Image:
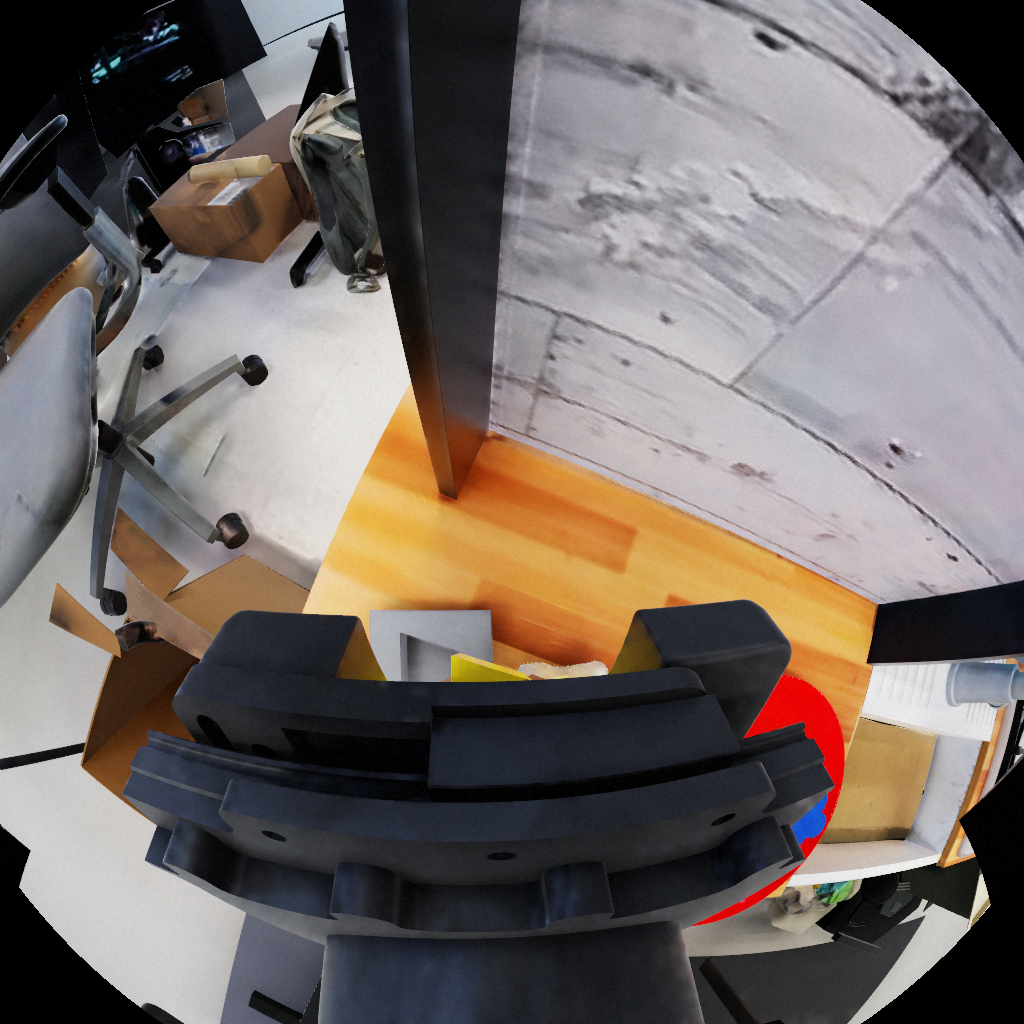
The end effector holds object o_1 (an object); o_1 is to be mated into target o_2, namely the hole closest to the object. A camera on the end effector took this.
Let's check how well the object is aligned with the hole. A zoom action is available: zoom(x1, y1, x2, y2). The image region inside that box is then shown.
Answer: zoom(350, 560, 670, 880)
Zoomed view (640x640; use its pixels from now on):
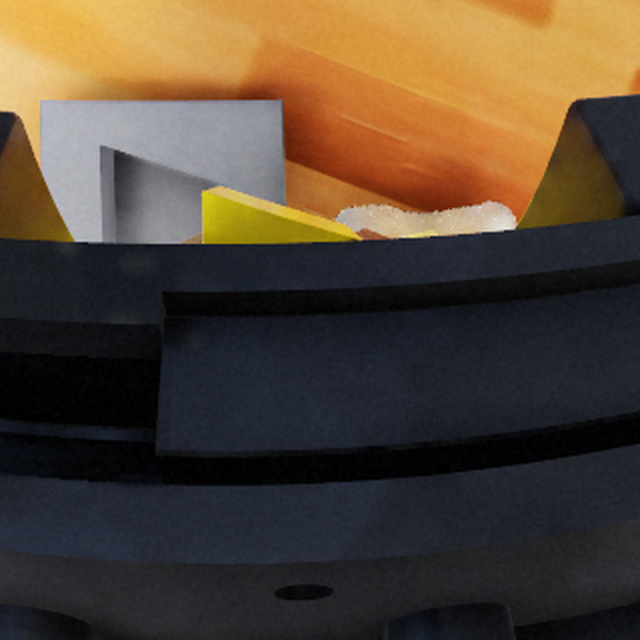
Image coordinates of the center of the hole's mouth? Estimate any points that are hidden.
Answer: x=164, y=249
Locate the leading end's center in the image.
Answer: x=285, y=295
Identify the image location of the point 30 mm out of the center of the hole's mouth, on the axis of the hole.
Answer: x=147, y=273
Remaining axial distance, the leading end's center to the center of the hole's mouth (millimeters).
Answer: Unclear from nearly end-on: about 19 to 42 mm. A side view would settle it.
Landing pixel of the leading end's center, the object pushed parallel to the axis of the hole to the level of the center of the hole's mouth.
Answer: x=283, y=269
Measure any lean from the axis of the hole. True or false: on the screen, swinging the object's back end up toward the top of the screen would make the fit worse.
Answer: True
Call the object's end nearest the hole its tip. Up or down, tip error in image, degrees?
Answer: Down 5°
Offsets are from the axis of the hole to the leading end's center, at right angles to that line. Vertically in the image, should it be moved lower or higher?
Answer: Higher
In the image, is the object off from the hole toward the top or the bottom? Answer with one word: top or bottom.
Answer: bottom
